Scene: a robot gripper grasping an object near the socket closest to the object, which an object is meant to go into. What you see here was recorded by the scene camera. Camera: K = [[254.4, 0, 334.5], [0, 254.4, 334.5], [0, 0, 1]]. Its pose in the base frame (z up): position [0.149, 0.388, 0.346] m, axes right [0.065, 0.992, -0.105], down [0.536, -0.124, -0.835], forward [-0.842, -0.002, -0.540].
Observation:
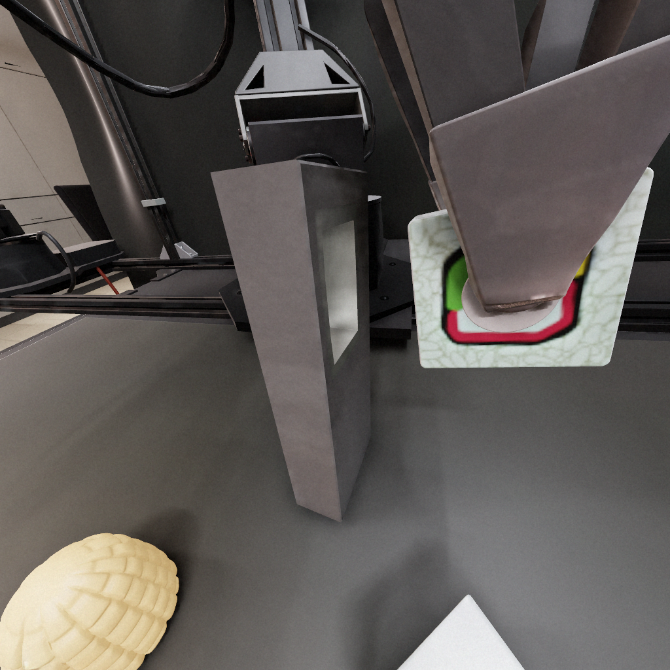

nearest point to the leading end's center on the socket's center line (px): (415, 297)
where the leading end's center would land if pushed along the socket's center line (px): (344, 286)

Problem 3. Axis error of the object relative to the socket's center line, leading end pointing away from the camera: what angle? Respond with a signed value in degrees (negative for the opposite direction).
-2

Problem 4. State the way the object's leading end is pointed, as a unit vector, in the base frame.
[-0.34, -0.93, -0.15]
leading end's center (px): (416, 290)

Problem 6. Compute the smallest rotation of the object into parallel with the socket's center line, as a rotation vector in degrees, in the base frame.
[-8, 4, -6]
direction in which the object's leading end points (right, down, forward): [-0.93, 0.06, 0.37]
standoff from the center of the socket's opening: 19.8 mm
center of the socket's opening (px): (343, 292)

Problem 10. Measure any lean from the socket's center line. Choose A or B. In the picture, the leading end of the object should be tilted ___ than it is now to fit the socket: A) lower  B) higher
B
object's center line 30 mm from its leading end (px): (559, 273)
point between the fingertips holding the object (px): (491, 296)
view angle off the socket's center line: 70 degrees

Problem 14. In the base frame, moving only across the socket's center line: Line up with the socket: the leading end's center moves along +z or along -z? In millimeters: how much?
-z, 1.4 mm
